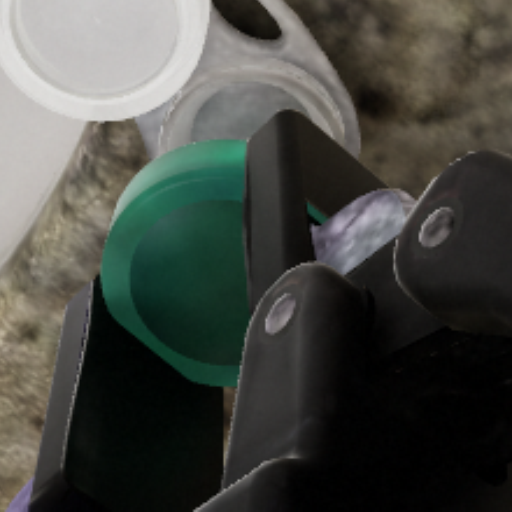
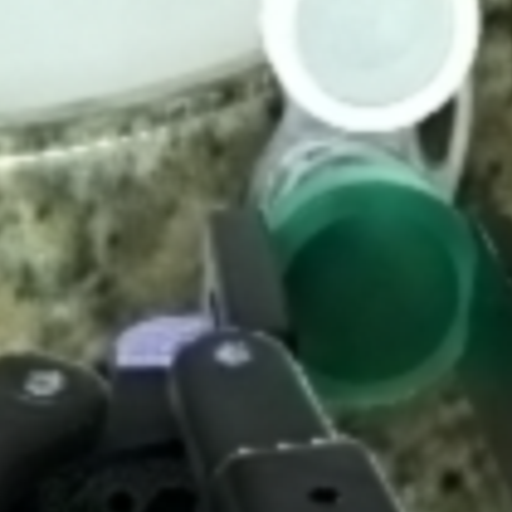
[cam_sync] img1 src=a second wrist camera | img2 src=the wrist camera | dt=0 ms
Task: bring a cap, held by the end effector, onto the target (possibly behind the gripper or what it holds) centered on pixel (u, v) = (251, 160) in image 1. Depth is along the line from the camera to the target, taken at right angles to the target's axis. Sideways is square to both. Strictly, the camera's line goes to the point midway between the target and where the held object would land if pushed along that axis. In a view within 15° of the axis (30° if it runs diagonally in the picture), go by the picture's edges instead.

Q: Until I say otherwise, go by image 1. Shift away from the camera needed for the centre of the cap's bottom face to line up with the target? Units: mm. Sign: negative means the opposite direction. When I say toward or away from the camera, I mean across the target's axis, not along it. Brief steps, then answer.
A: Image 1: leading end at (228, 245), target at (251, 160)
Image 2: leading end at (357, 274), target at (351, 228)
Let g be the gap along the axis, d the offset away from image 1's camera, and s the offset to the right in image 1
s ≈ -1.9 mm
In image 1 it looks 11.0 mm out along the axis: 0.46 g + 0.89 d + 0.01 s = 11.0
In image 2 it looks -2.2 mm across the axis (right is positive): -0.99 d + 0.13 s = -2.2
Solving: g = 20.1 mm, d = 2.0 mm
Answer: -2.0

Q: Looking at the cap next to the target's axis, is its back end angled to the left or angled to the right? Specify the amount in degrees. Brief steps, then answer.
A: Leading end at (228, 245)
10 mm back along its center line: (223, 288)
If it were straight, that would be at (224, 288)
The difference has a component of 0.3 px to the left
At about 8.24 px/mm, that's 0.3 / 8.24 = 0.0 mm
Its back end leans asin(0.0 / 10) = 0° that way
Answer: 0°
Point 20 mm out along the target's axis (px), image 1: (245, 233)
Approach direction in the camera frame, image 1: [0.09, -0.32, 0.94]
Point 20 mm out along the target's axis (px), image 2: (377, 276)
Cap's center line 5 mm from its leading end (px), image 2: (364, 288)
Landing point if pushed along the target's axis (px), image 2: (334, 226)
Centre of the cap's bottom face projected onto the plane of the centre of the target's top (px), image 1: (237, 171)

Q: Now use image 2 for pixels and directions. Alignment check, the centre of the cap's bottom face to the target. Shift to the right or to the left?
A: Right
